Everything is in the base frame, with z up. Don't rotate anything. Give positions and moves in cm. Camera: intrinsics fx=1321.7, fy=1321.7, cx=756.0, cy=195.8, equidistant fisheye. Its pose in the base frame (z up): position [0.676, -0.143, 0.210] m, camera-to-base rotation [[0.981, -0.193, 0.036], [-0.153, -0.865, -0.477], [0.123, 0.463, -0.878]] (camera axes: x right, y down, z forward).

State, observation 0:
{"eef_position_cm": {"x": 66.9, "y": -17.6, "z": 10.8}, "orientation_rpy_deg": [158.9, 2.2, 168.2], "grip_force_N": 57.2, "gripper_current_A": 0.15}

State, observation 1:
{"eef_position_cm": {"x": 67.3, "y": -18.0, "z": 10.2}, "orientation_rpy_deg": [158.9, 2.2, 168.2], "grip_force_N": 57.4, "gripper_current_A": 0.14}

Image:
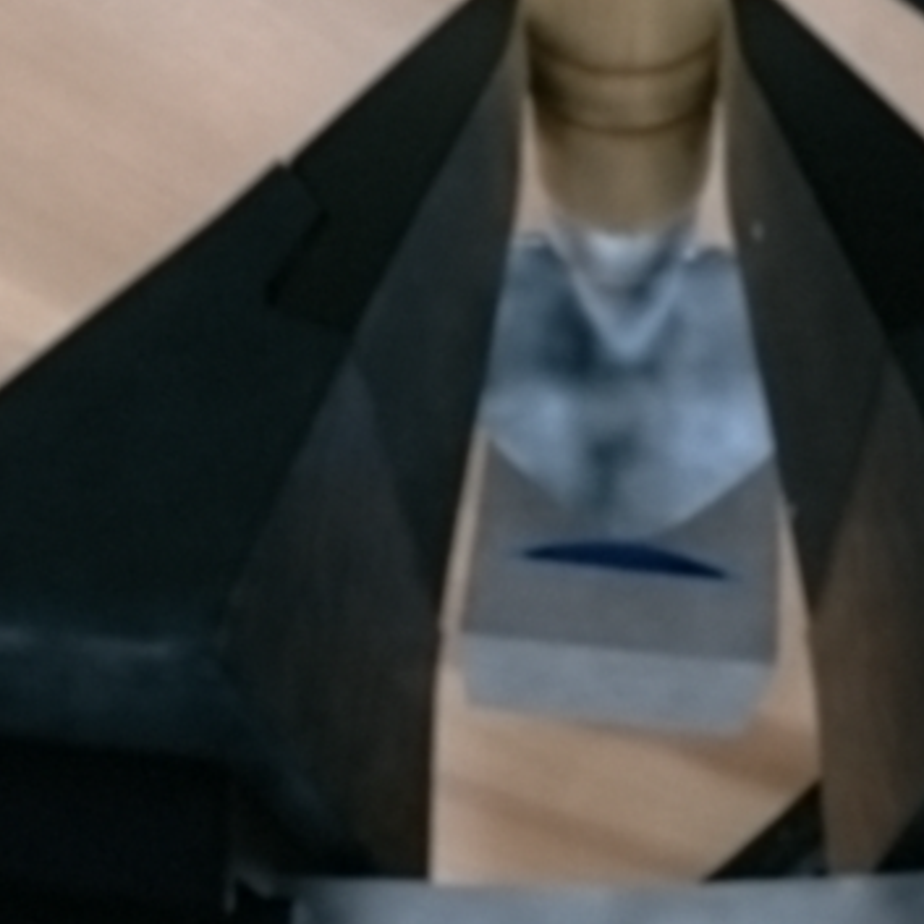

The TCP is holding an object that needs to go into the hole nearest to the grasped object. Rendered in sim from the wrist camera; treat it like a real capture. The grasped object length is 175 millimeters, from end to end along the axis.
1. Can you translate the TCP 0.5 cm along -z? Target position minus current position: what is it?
{"x": 0.0, "y": 0.0, "z": -0.5}

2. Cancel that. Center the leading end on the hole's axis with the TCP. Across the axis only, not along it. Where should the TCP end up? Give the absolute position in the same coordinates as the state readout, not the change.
{"x": 67.4, "y": -17.9, "z": 9.9}

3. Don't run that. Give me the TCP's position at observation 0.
{"x": 66.9, "y": -17.6, "z": 10.8}
